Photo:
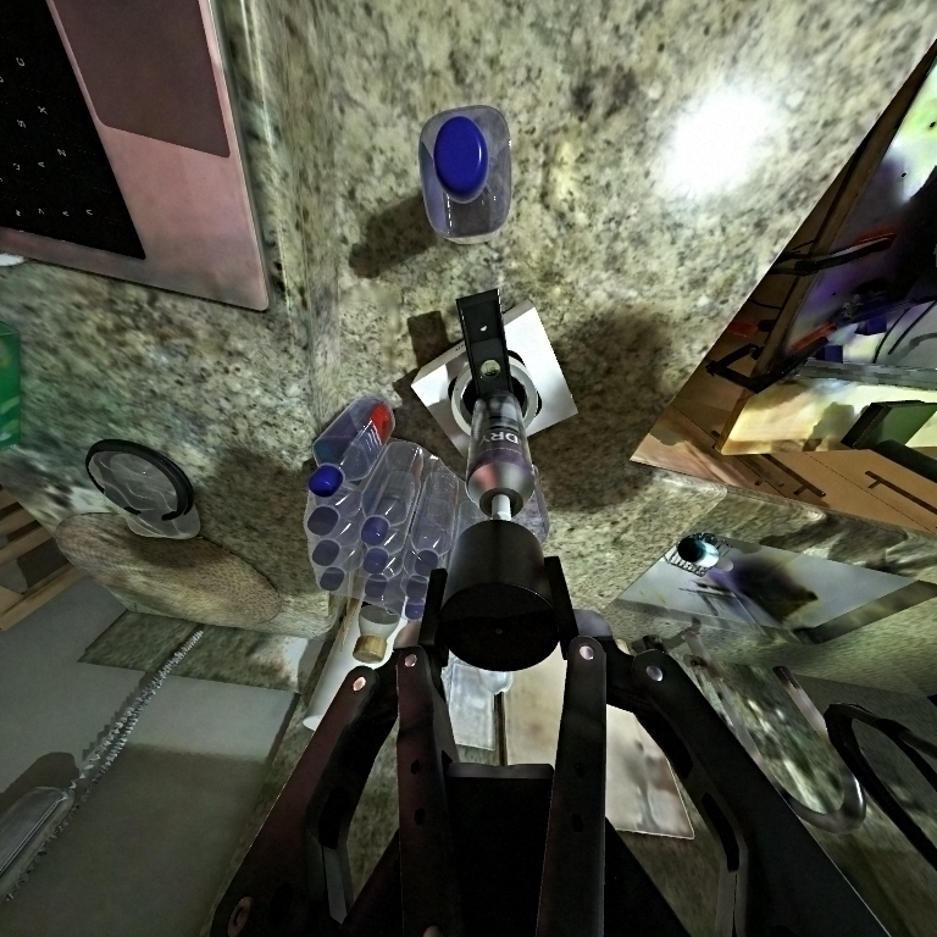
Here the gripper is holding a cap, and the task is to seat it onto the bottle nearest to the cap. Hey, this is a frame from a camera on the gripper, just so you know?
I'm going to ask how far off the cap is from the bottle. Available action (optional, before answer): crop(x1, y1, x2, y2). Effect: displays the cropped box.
crop(420, 500, 600, 680)
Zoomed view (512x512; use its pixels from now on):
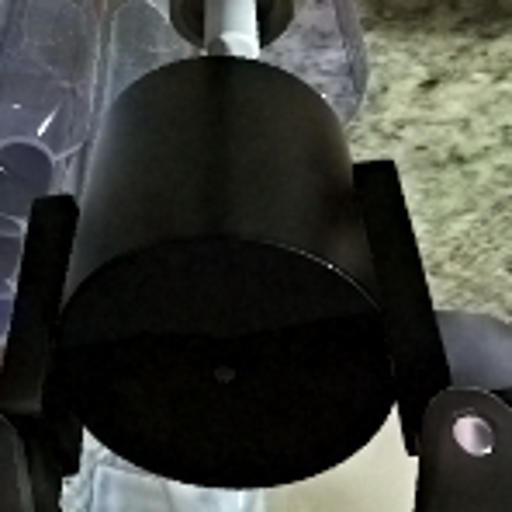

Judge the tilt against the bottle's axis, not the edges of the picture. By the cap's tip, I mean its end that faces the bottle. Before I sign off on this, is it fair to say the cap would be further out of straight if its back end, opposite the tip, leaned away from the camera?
No

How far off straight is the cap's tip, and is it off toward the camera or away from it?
15.9°, away from the camera

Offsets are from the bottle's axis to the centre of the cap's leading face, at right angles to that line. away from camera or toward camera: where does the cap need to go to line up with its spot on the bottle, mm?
toward camera, 2.6 mm

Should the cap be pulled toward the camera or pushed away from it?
pulled
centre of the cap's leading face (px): (220, 166)
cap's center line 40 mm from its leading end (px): (223, 336)
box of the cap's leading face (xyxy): [93, 54, 349, 266]
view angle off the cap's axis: 38.5 deg
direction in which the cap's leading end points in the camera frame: [0.08, -0.36, 0.93]
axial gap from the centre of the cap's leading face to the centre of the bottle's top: 2.78 cm
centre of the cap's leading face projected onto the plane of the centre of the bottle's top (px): (217, 62)
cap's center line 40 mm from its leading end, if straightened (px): (226, 379)
